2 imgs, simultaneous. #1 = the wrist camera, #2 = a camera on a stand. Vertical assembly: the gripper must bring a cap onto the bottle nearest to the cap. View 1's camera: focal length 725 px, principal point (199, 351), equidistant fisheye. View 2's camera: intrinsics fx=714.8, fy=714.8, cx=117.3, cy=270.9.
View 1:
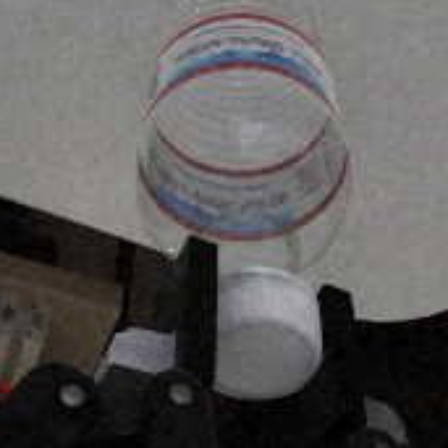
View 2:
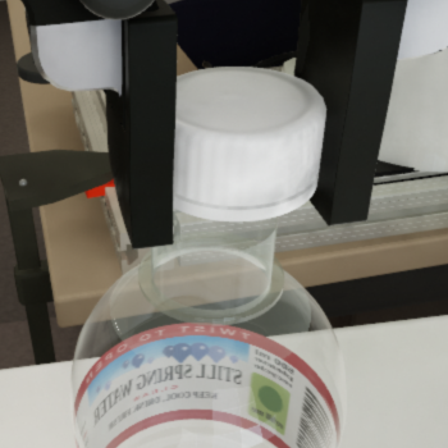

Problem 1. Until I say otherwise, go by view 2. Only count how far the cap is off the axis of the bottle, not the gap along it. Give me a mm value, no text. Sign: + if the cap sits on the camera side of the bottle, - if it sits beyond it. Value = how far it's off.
6.8
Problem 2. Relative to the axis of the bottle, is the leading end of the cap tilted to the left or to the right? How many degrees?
left, 1°
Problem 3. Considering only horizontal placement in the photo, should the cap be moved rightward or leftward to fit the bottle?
It should be moved leftward.
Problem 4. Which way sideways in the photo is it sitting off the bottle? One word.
right
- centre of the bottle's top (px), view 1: (243, 256)
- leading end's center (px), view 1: (254, 312)
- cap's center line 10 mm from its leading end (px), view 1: (255, 345)
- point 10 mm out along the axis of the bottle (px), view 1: (243, 283)
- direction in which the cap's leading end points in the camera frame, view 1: [0.04, -0.75, 0.66]
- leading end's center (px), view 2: (232, 176)
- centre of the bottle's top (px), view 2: (210, 271)
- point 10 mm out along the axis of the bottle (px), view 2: (212, 231)
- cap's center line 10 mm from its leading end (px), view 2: (236, 123)
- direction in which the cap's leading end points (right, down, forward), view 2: [0.04, 0.78, 0.62]
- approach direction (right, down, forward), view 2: [0.04, 0.79, 0.61]
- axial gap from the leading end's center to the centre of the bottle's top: 26.4 mm
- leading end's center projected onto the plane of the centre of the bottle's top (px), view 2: (225, 293)
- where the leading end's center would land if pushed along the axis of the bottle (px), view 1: (252, 235)
